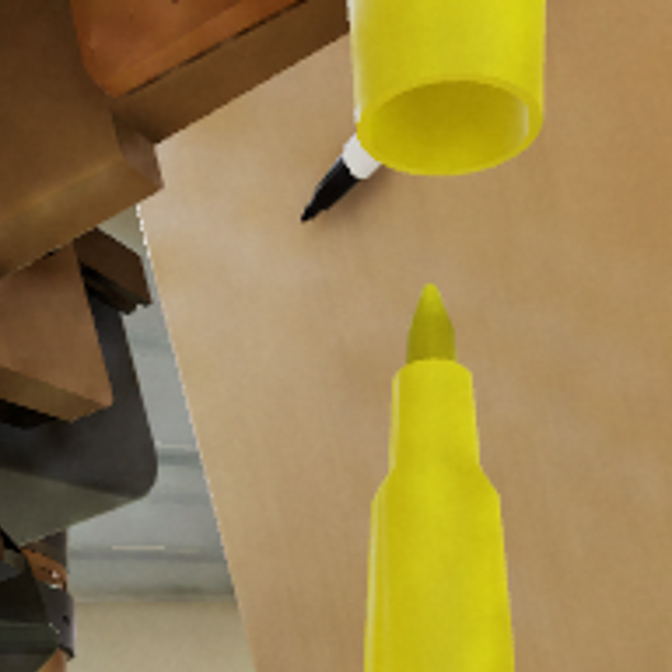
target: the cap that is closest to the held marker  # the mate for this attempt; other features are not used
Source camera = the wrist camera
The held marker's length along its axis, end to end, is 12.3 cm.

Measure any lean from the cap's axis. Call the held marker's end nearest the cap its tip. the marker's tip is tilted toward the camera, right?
no
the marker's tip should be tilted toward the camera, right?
yes
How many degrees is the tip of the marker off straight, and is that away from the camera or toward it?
14°, away from the camera
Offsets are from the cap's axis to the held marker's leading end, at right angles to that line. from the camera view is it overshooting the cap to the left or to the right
to the left
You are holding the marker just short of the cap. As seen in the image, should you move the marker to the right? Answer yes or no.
Yes
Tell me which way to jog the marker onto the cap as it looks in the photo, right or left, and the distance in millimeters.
Right, 1.6 millimeters
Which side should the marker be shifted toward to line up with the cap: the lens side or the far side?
the far side
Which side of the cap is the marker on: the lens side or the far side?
the lens side
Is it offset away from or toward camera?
Toward
